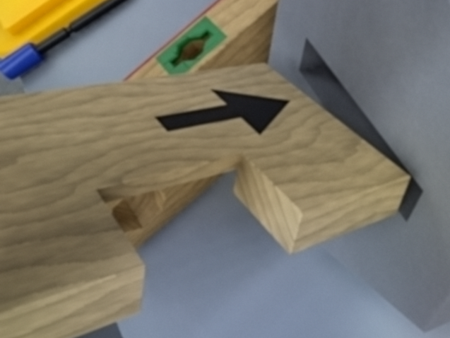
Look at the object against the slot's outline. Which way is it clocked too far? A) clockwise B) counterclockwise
B
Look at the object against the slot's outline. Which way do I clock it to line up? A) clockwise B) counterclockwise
A
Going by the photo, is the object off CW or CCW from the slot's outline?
It's off 11° CCW.
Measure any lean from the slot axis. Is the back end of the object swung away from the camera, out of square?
No
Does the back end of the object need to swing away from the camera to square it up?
Yes
